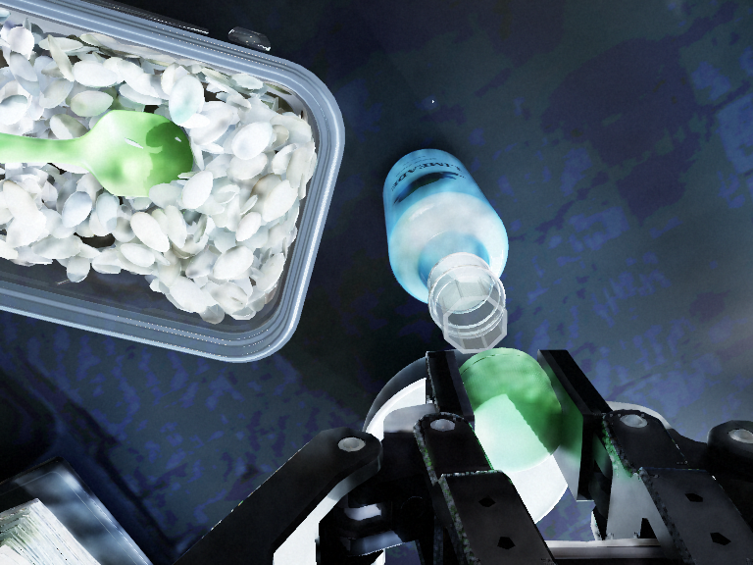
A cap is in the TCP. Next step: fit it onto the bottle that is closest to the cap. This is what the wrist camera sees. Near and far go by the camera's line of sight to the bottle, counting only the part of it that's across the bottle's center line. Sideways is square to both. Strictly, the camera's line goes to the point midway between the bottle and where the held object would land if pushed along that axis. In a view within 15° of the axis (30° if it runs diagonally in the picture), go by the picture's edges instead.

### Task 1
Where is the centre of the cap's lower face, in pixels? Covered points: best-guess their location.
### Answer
(498, 388)
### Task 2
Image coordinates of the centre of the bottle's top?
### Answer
(475, 325)
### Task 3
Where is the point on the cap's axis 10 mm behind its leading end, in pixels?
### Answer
(506, 411)
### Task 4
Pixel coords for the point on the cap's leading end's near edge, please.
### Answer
(484, 350)
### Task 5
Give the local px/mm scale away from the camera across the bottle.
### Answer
2.9
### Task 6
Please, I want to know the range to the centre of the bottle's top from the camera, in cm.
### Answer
19.5 cm
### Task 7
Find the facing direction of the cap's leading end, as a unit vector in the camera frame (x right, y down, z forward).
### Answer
[-0.01, -0.40, 0.91]
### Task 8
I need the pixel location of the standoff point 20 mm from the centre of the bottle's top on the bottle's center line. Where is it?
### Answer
(487, 357)
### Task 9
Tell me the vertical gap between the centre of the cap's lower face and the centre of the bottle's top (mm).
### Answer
30.6 mm
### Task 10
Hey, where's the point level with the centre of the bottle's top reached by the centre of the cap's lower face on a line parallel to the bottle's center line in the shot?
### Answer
(478, 334)
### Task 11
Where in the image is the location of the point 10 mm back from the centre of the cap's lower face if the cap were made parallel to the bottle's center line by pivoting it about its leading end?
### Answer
(506, 410)
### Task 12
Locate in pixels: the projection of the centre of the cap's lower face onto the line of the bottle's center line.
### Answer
(494, 377)
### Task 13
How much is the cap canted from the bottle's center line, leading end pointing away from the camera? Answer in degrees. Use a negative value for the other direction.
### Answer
-1
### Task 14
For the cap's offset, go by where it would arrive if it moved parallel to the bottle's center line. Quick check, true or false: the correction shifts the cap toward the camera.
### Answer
True
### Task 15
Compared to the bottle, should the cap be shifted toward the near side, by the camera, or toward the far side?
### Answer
Toward the near side, 3.6 mm.
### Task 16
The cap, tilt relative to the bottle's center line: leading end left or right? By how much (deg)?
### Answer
right, 1 degree
